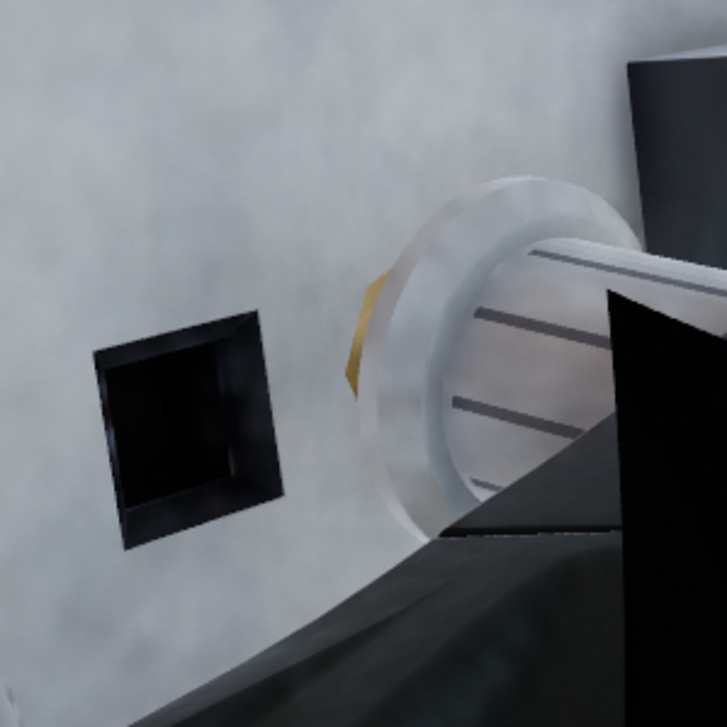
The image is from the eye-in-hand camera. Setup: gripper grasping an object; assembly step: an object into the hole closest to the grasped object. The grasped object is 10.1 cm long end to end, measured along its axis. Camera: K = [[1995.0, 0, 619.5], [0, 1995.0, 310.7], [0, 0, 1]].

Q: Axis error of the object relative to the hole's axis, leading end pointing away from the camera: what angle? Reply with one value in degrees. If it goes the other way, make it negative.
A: 0.4
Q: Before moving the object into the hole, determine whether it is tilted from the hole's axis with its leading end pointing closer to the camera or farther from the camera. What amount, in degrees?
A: farther, 0.4°
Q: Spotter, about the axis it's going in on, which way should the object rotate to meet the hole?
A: Counterclockwise
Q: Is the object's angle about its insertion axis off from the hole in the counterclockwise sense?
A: No.
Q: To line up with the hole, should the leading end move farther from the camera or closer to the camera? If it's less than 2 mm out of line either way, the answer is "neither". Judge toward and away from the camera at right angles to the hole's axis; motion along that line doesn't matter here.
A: closer
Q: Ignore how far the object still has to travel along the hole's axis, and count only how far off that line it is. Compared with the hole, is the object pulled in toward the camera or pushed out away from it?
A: Pushed out
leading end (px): (389, 338)
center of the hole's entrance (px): (193, 427)
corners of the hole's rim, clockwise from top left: (99, 356), (254, 316), (279, 492), (128, 543)
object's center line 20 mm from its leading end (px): (580, 386)
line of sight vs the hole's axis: 36.3°
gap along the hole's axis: 14.8 mm
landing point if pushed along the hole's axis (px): (265, 329)
